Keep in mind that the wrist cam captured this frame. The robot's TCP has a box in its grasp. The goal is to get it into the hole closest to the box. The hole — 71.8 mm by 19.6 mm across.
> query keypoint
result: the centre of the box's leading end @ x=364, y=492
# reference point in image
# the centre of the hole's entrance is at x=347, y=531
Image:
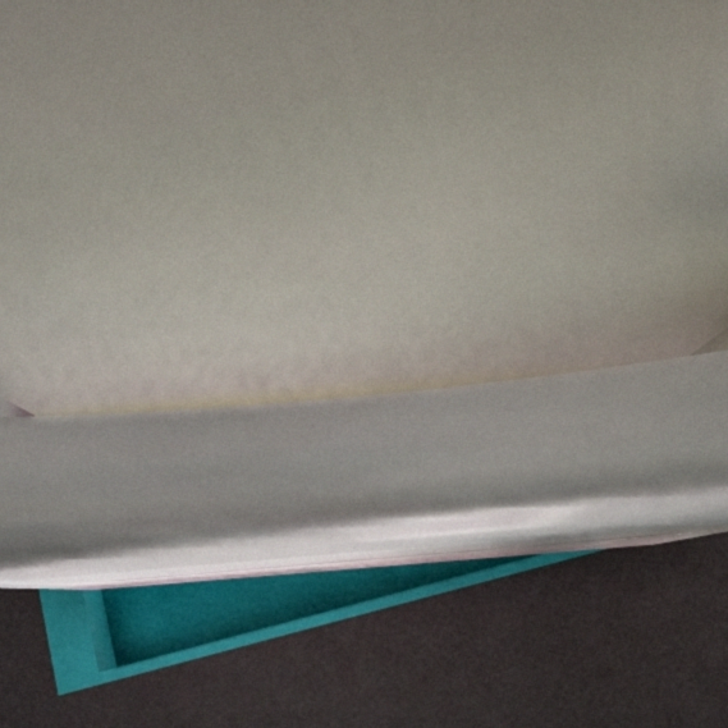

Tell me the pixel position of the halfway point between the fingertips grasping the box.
x=420, y=422

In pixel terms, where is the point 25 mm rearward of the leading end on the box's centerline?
x=368, y=468

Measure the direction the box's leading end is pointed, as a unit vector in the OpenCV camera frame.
[0.04, 0.10, 0.99]

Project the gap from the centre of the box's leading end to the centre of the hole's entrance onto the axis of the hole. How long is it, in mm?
7.7 mm

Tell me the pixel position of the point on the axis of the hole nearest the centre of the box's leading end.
x=348, y=513

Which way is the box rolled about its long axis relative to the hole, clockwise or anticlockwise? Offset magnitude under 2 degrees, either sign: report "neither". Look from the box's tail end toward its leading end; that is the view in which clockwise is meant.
clockwise

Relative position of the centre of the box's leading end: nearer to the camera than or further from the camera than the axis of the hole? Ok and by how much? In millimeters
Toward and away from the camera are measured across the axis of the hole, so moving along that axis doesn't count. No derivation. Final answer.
further, 3.0 mm

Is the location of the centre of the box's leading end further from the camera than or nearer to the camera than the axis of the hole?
further

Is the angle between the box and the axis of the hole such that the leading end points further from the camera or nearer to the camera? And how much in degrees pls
further, 13 degrees

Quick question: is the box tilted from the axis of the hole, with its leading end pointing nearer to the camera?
no
